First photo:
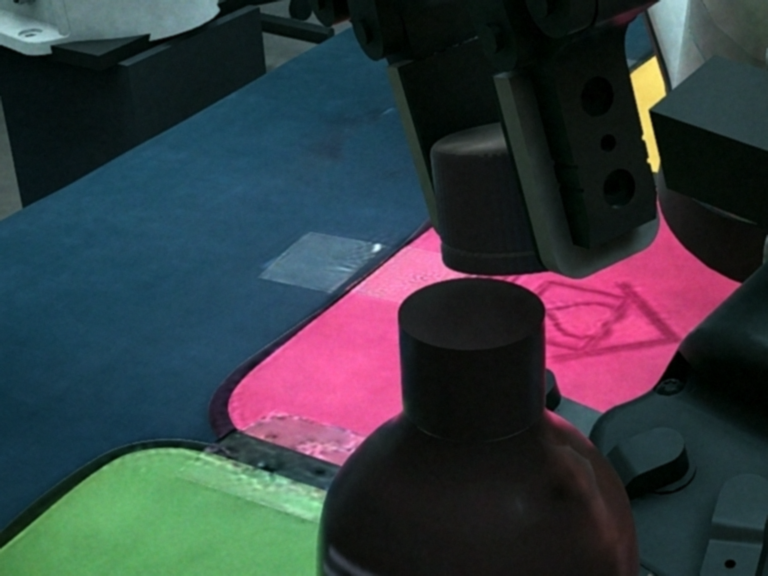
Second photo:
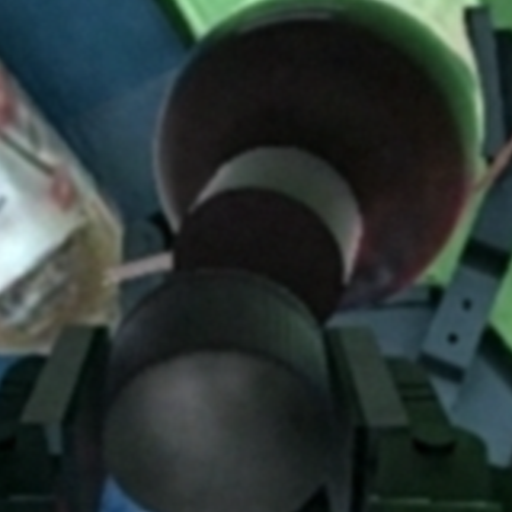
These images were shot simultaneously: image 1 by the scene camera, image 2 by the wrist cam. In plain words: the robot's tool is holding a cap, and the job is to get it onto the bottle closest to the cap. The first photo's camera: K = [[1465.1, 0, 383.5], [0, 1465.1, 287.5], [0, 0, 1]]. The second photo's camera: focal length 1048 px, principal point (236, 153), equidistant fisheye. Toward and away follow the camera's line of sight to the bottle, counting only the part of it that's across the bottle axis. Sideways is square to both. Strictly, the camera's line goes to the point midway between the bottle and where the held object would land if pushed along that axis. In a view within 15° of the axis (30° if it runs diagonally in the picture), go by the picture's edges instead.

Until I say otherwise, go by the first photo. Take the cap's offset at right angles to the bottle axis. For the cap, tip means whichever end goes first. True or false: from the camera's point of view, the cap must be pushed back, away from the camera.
False

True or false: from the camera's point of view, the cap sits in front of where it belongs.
False

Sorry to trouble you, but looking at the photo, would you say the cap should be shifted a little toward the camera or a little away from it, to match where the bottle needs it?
toward

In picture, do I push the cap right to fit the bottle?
No

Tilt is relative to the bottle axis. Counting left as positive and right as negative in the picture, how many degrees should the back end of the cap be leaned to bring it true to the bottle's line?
-6°

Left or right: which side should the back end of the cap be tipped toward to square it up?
Right

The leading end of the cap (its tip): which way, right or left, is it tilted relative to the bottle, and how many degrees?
Right, 6°

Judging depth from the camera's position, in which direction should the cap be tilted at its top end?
Toward the camera's position
